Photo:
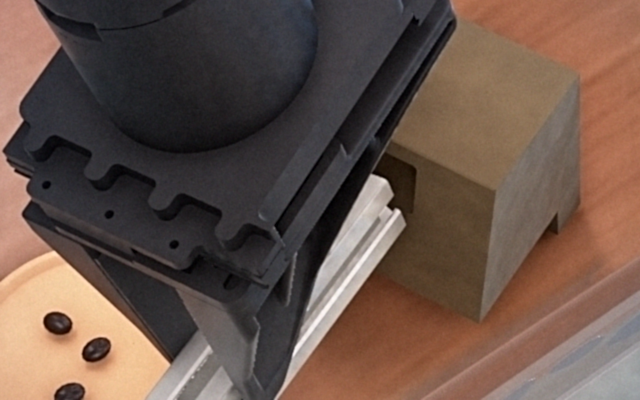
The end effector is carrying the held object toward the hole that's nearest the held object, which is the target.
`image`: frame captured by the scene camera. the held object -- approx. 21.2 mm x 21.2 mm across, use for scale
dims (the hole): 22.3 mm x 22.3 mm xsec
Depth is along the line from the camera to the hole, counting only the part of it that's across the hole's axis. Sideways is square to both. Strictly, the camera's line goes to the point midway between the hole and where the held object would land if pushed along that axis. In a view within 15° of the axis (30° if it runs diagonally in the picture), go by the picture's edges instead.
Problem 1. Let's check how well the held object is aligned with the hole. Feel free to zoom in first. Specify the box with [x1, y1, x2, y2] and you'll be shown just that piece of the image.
[310, 110, 450, 250]
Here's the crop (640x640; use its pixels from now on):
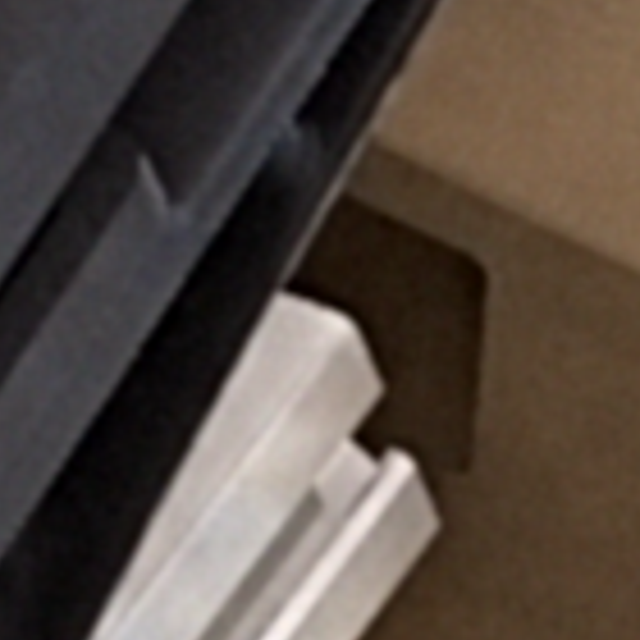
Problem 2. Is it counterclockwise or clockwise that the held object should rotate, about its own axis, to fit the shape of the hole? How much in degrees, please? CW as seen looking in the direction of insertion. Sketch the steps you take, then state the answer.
Across its leading end, its midline runs from (125, 327) to (398, 428)
Matched to the hole, that would run from (116, 298) to (405, 456)
So it's rolled about 17° counterclockwise
=> 17° clockwise
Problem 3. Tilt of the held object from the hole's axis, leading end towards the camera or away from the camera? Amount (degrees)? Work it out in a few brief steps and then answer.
If it were straight, the held object would be seen about 58° from end-on
It's seen about 66° from end-on
Its back end leans 66 - 58 = 8° away from the camera, so its leading end points towards the camera
=> 8° towards
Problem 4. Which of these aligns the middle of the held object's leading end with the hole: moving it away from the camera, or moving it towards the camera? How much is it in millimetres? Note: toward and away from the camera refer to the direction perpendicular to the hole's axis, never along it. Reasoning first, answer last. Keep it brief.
Leading end at (260, 377), hole at (324, 296)
Gap along the axis ≈ 7.5 mm
Pushed straight in, it lands at (322, 294)
Its miss has a component of 0.7 px towards the camera
Scale that way ≈ 8.71 px/mm
Offset = 0.7 / 8.71 = 0.1 mm
=> 0.1 mm away
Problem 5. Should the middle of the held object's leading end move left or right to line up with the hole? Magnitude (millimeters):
0.1 mm right
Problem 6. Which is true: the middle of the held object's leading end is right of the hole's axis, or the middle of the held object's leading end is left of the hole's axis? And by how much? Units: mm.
0.1 mm left
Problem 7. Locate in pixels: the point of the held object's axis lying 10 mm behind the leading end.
(170, 496)
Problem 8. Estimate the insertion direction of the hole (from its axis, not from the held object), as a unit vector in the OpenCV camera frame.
[0.52, -0.68, 0.52]
